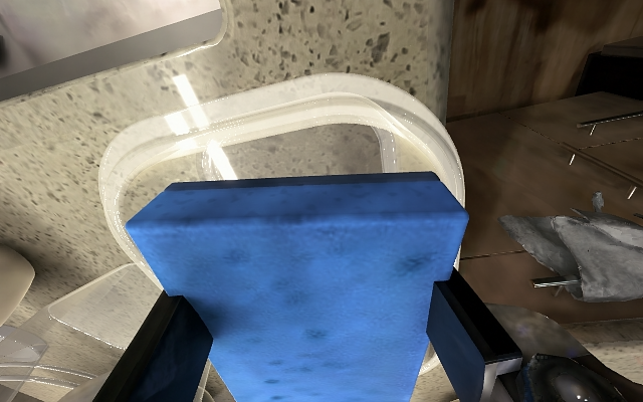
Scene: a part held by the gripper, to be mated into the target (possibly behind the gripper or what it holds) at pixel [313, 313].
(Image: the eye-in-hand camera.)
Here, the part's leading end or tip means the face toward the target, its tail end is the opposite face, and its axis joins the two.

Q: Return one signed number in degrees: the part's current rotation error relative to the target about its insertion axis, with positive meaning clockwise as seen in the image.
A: 9.7
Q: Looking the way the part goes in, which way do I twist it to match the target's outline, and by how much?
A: Counterclockwise, 9.7°
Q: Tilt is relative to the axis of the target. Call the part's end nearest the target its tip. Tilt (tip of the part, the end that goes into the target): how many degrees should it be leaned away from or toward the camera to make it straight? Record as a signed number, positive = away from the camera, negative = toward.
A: -2.5°
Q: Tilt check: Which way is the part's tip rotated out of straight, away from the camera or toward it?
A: The tip is rotated 2.5° away from the camera.
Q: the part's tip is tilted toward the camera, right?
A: no
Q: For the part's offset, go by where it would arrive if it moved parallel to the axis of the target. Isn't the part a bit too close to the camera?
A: Yes
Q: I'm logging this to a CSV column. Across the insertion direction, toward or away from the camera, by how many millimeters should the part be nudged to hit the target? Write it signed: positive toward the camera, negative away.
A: -25
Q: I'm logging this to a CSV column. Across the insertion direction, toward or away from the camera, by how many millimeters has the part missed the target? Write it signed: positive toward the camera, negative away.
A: 25
